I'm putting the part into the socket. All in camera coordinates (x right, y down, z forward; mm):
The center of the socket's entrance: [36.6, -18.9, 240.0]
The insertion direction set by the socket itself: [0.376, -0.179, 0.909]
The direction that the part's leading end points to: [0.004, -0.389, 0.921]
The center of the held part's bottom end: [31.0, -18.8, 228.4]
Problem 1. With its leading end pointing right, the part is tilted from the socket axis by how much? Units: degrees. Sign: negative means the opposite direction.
-21
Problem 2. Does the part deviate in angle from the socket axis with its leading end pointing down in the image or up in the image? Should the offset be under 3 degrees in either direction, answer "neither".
Up
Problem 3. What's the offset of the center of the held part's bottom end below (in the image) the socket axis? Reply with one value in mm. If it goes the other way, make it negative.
-2.1
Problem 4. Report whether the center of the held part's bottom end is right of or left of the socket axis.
Left
